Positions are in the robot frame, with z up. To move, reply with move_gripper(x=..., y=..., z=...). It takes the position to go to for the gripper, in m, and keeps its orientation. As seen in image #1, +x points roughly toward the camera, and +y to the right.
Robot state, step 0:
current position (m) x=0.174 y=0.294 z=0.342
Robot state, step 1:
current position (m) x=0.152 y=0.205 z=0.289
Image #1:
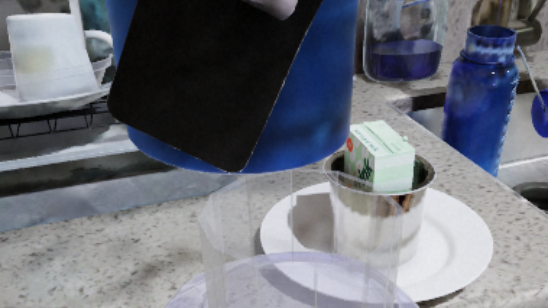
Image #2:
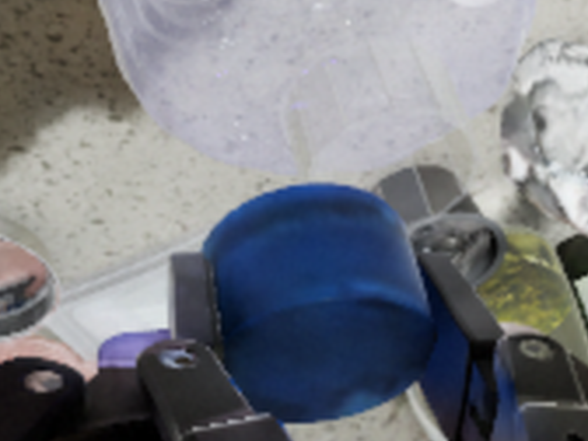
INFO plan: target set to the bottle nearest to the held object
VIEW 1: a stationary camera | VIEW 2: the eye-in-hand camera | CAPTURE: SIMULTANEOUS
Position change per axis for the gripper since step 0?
x=-0.022 y=-0.089 z=-0.053
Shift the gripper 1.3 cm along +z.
move_gripper(x=0.152, y=0.205, z=0.302)
